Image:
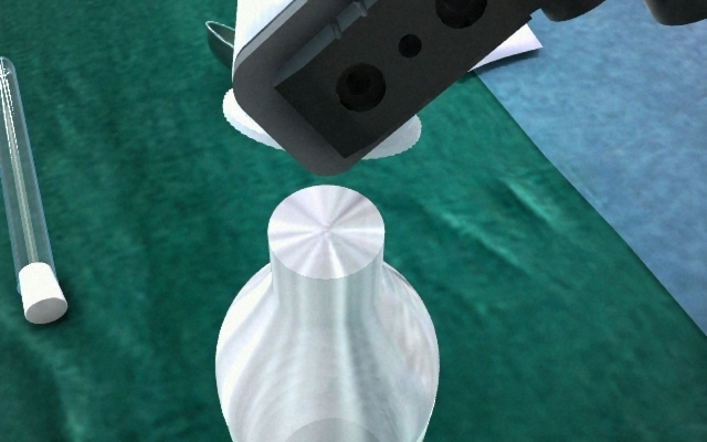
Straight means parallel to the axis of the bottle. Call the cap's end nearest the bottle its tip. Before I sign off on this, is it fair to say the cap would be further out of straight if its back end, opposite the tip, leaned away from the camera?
Yes

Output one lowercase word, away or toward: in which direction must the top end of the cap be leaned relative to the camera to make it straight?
toward

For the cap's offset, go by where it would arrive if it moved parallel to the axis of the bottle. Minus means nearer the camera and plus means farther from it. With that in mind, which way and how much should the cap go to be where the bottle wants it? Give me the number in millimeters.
+2.6 mm

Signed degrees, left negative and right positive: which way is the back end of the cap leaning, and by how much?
+9°

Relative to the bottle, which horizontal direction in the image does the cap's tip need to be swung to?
Right

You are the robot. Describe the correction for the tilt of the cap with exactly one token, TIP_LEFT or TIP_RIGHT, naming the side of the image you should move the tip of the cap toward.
TIP_RIGHT
